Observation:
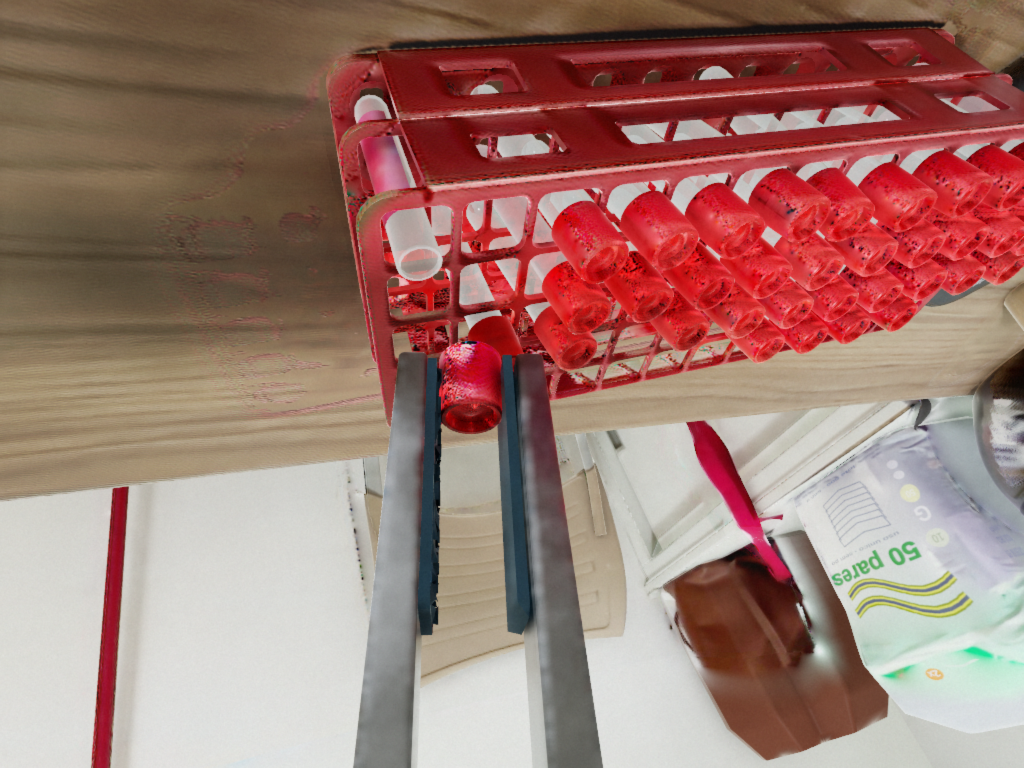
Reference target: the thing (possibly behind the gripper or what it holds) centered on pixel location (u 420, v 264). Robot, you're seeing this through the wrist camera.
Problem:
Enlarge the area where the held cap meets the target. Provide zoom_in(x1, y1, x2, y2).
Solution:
zoom_in(310, 160, 620, 470)
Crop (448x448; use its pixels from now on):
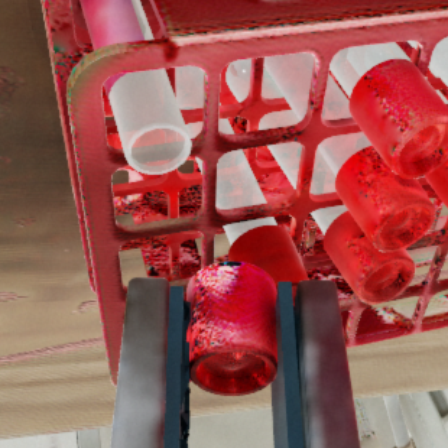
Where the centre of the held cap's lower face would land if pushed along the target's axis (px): x=196, y=185
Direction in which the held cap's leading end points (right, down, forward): [-0.06, -0.80, 0.60]

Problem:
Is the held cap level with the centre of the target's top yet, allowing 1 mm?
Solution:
No
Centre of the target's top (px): x=159, y=150

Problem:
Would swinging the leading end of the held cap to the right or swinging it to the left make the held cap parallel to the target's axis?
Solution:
Left
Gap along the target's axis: 24.3 mm

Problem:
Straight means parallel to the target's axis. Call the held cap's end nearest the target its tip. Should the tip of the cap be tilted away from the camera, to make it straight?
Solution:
No

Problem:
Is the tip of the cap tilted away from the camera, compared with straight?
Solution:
Yes
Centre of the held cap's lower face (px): x=231, y=289

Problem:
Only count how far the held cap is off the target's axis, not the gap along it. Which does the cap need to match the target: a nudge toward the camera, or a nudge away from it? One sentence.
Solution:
It needs a nudge toward the camera.

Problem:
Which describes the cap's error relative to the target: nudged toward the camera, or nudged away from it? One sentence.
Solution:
It's nudged away from the camera.
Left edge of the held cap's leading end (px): x=188, y=295
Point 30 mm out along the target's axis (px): x=202, y=287
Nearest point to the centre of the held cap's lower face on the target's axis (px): x=193, y=258
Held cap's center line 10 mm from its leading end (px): x=232, y=339
